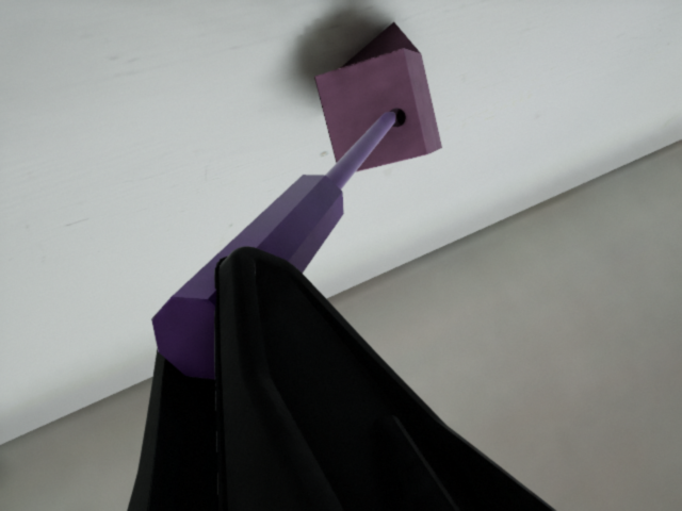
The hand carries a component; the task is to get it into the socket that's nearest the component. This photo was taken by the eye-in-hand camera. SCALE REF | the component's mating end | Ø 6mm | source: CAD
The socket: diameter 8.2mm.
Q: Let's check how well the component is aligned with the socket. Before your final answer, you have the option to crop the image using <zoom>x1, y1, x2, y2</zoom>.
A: <zoom>330, 50, 440, 160</zoom>
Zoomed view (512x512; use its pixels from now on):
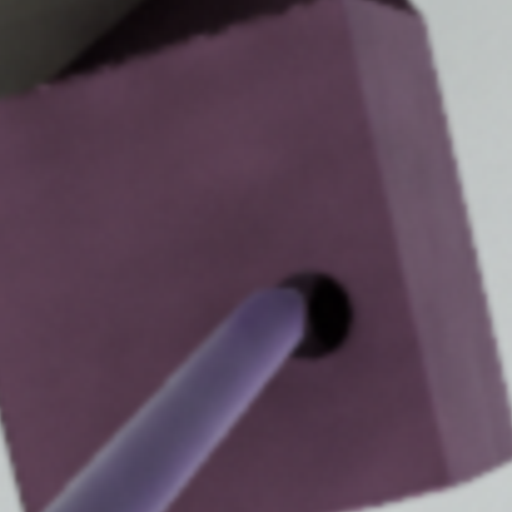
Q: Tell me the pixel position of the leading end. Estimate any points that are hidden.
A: (292, 296)
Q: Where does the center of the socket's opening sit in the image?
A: (308, 315)
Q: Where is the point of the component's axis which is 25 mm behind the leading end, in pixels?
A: (246, 349)
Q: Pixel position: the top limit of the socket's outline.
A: (309, 270)
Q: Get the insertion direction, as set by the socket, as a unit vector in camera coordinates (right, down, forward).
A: [0.33, -0.25, 0.91]
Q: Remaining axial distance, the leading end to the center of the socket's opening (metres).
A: Unclear from nearly end-on: probably 0.0000 to 0.0240 m. A look from the side would settle it.
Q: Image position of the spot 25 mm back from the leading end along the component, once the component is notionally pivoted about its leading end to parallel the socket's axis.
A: (219, 304)
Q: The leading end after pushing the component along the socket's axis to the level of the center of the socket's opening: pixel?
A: (301, 296)
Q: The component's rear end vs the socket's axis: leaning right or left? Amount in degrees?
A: 5.3 degrees right
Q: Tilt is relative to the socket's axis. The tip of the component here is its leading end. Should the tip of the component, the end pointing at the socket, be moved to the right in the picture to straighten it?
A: Yes
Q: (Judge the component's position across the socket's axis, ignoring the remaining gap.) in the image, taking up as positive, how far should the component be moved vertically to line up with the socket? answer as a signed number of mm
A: -1.8 mm
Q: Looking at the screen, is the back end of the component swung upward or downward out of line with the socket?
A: downward
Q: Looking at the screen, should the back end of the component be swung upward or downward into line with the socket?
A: upward
